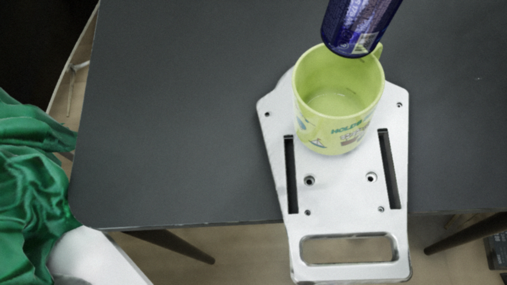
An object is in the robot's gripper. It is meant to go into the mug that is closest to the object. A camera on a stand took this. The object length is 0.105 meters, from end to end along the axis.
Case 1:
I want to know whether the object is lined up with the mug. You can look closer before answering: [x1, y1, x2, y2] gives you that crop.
[260, 0, 430, 170]
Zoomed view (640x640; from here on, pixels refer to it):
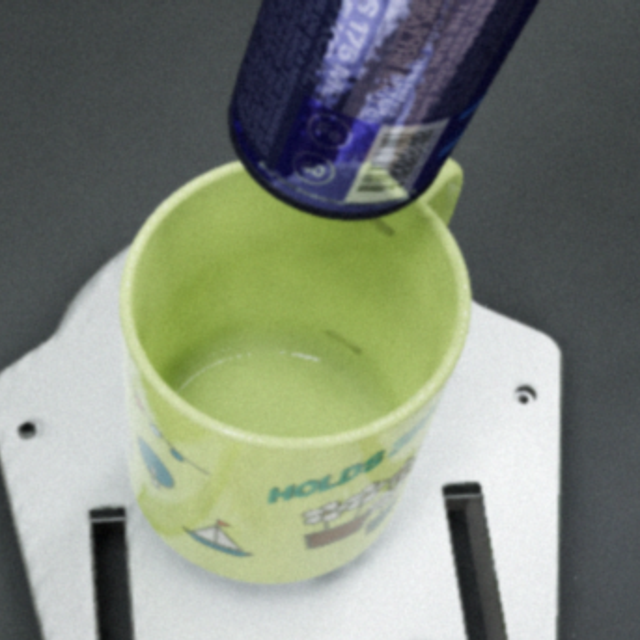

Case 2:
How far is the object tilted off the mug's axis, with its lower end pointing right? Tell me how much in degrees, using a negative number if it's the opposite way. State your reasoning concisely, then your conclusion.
Lower end at (335,130)
30 mm back along its center line: (375,41)
If it were straight, that would be at (352,40)
The difference has a component of 23.7 px right
At about 4.73 px/mm, that's 23.7 / 4.73 = 5.0 mm
Its upper end leans asin(5.0 / 30) = 10° that way, so its lower end points left
=> -10

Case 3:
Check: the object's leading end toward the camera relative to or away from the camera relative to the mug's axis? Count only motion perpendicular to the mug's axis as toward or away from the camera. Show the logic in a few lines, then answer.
Lower end at (335,130), mug at (292,292)
Gap along the axis ≈ 28.2 mm
Pushed straight in, it lands at (323,201)
Its miss has a component of 94.3 px away from the camera
Scale that way ≈ 3.36 px/mm
Offset = 94.3 / 3.36 = 28.1 mm
=> Away
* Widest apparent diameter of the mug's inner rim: 329 px
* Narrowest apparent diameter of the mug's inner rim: 275 px
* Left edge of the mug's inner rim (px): (132,271)
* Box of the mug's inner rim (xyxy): [130, 160, 458, 435]
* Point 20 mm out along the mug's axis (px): (300,246)
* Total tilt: 10 deg
